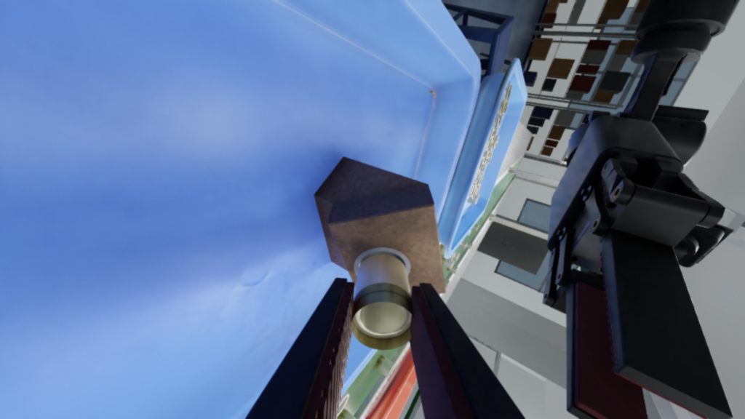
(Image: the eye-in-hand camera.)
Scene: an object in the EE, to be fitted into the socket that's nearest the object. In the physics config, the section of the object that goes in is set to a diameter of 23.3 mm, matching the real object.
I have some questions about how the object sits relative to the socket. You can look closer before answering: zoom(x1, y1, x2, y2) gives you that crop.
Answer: zoom(300, 190, 470, 360)
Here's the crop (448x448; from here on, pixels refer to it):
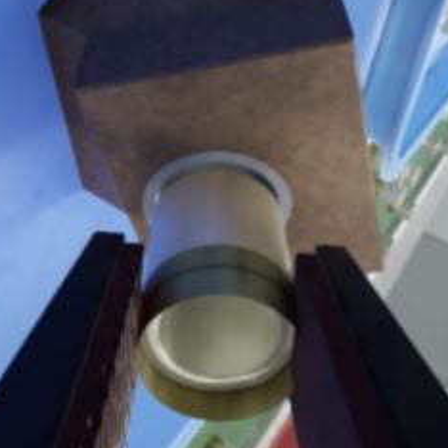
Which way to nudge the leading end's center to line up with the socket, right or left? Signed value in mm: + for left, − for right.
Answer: 0.0
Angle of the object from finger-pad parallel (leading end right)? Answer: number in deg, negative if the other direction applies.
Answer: -1
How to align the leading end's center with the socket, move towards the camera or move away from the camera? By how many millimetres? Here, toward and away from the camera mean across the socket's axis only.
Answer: 5.8 mm away
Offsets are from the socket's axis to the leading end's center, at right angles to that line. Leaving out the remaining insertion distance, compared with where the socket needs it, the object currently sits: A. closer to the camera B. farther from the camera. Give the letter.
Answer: A
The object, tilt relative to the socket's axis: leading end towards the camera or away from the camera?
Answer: Away
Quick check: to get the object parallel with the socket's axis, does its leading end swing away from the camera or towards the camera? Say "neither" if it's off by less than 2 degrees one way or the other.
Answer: Towards
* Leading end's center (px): (217, 224)
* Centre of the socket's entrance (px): (216, 206)
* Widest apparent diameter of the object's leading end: 131 px
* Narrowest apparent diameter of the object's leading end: 108 px
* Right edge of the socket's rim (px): (279, 206)
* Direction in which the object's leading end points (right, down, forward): [0.02, -0.38, 0.93]
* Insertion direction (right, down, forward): [0.02, -0.57, 0.82]
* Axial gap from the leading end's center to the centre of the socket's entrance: 9.5 mm
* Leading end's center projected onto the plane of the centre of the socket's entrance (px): (216, 185)
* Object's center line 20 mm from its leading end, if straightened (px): (218, 326)
